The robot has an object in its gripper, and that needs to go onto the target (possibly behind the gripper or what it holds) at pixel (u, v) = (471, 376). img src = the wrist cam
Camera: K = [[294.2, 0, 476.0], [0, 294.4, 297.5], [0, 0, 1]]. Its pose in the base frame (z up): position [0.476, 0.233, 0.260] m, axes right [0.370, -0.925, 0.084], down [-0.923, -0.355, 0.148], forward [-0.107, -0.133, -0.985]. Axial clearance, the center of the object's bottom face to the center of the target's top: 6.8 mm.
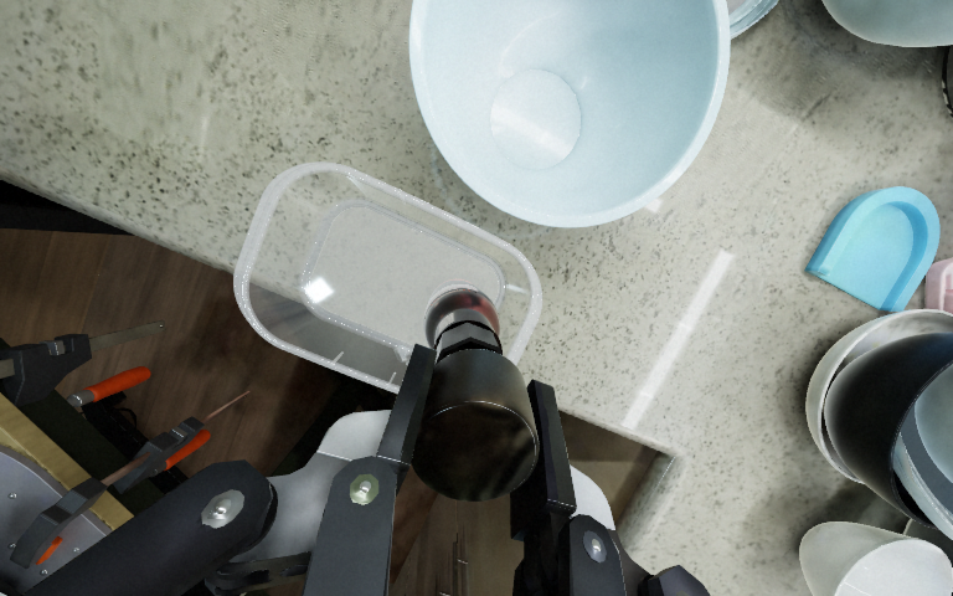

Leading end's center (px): (475, 393)
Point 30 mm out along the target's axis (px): (478, 424)
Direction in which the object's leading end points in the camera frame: [0.00, -0.33, 0.95]
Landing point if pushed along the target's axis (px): (473, 384)
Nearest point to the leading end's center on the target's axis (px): (472, 384)

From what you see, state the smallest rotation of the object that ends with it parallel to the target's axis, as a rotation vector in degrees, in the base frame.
[1, 12, 0]

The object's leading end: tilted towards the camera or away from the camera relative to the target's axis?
Towards

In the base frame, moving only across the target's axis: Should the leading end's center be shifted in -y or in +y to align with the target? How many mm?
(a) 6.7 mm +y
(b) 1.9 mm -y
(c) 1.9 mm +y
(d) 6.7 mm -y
c

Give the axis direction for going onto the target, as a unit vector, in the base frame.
[0.00, 0.00, -1.00]

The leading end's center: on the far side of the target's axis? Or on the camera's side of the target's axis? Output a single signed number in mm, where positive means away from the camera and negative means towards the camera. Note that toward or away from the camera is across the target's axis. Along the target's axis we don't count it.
3.1

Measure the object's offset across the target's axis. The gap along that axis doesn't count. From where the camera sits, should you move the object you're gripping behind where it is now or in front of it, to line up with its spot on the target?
In front

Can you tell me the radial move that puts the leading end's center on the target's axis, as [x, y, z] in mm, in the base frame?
[2.5, 1.9, 0.0]

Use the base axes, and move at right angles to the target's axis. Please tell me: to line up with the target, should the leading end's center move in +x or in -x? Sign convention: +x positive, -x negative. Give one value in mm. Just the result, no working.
2.5

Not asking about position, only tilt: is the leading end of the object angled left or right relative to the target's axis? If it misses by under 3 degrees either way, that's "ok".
Right
